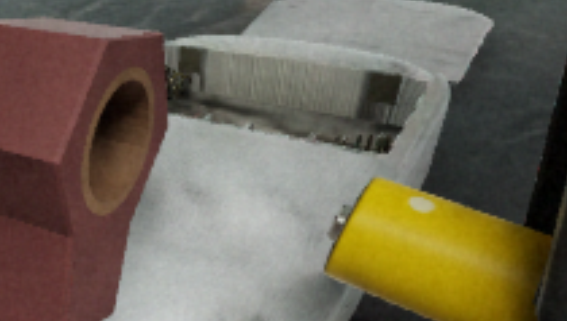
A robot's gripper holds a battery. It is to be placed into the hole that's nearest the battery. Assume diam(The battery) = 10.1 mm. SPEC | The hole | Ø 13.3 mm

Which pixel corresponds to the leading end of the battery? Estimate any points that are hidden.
(335, 220)

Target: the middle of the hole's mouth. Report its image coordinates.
(120, 143)

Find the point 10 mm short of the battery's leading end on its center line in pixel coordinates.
(451, 265)

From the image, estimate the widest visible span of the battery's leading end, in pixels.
110

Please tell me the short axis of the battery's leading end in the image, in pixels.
9

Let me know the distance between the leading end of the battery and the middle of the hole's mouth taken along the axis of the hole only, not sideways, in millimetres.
21.4

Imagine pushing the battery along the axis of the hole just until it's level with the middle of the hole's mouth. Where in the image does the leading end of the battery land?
(128, 169)

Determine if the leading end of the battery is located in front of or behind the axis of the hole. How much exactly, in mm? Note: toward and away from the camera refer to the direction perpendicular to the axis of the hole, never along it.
4.0 mm behind

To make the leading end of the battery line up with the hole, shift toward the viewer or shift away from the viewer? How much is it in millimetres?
4.0 mm toward

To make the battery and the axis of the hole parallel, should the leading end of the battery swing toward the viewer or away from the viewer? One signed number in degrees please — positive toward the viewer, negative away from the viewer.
-4

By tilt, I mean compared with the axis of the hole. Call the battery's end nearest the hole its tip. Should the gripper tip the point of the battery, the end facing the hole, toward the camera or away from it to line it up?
Away from it

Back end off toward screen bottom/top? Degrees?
Toward screen bottom, 8°

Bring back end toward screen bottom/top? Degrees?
Toward screen top, 8°

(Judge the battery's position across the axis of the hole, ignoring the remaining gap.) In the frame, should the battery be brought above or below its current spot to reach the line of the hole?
Above

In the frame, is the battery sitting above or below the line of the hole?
Below
